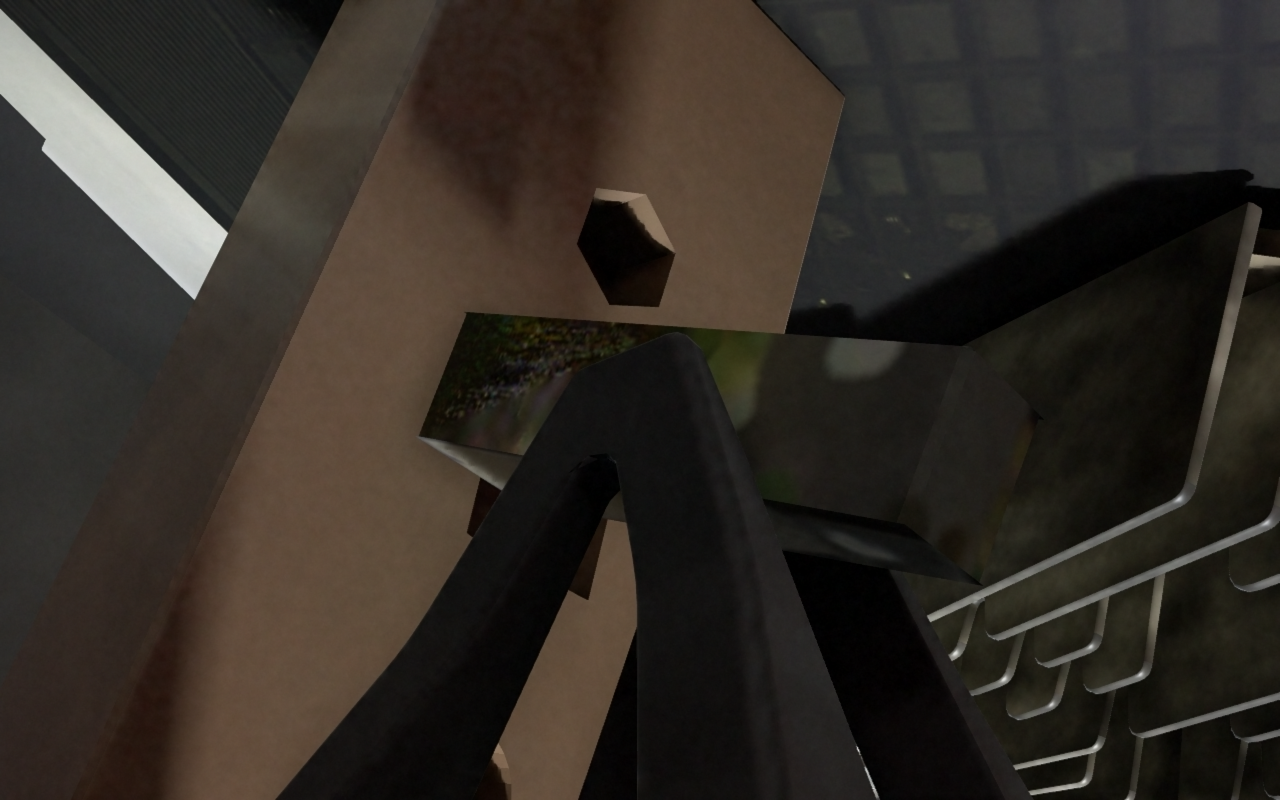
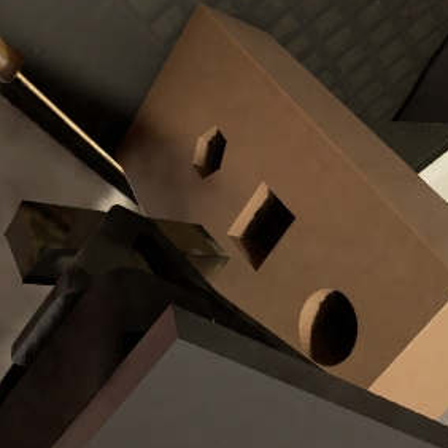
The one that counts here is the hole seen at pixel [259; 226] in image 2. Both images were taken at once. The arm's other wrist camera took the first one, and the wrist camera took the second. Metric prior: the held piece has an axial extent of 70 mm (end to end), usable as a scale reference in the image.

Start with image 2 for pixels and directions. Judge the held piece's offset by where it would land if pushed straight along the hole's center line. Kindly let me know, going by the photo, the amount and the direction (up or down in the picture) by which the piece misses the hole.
Down, 14.9 mm
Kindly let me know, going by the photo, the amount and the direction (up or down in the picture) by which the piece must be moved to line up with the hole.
Up, 14.9 mm
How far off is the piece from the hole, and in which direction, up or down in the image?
14.9 mm down
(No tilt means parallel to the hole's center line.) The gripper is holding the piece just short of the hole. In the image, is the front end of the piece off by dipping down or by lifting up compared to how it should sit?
up
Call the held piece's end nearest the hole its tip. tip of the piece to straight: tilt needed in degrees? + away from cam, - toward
-11.2°
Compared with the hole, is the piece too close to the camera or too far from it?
Too far
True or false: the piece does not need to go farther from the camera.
True
